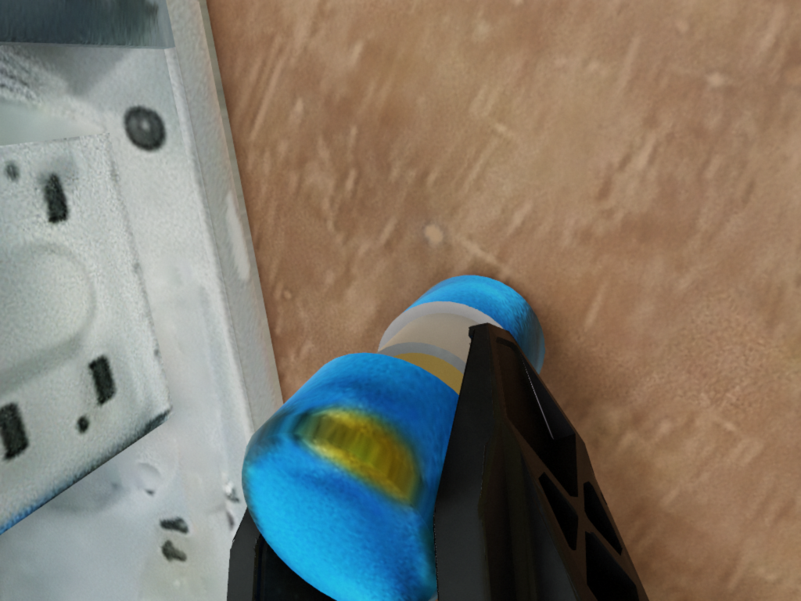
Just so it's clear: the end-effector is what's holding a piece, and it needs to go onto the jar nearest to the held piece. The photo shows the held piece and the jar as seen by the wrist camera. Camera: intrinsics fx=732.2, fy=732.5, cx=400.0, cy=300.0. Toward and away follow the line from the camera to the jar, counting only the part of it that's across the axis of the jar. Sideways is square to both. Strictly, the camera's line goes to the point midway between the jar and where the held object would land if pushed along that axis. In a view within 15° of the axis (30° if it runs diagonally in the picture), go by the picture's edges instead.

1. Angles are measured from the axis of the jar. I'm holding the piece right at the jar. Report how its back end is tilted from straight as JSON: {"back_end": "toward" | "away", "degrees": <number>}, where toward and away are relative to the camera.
{"back_end": "away", "degrees": 14}
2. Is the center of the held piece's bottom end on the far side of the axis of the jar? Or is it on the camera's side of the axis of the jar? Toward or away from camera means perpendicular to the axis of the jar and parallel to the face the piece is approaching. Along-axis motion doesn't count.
Camera's side
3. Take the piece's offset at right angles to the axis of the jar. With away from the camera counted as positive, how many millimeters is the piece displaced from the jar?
-5.9 mm
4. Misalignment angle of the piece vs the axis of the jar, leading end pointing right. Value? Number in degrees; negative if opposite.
0
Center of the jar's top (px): (421, 412)
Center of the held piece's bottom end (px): (399, 443)
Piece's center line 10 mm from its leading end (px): (366, 485)
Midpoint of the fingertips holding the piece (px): (401, 357)
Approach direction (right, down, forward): [0.35, -0.29, 0.89]
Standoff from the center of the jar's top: 20.2 mm
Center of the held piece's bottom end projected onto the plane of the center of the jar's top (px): (439, 390)
